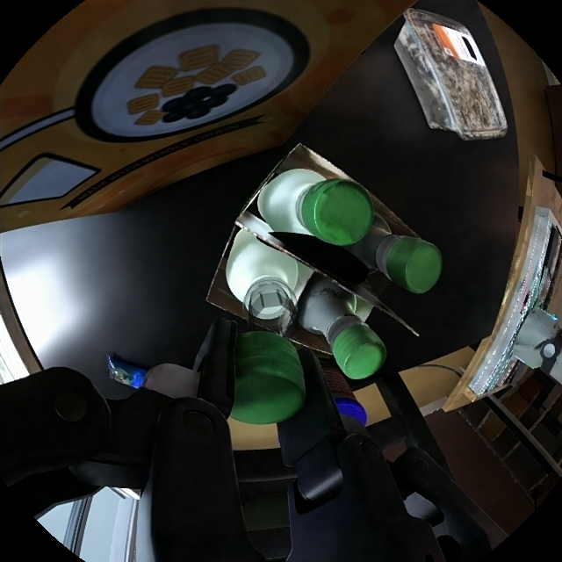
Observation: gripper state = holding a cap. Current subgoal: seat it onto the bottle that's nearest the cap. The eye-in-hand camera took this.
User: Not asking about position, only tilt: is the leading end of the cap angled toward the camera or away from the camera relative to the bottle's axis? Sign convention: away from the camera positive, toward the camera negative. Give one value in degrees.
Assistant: -4

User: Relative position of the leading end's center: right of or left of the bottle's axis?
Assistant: Left

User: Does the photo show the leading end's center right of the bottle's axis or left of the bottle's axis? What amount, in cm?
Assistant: Left, 0.78 cm
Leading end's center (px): (259, 360)
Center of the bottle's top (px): (274, 325)
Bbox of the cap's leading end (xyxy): [219, 329, 297, 385]
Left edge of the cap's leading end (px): (220, 364)
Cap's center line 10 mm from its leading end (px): (260, 383)

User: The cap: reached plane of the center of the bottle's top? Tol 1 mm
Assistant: No
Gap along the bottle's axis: 2.11 cm
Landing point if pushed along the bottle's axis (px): (255, 327)
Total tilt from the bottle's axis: 5°
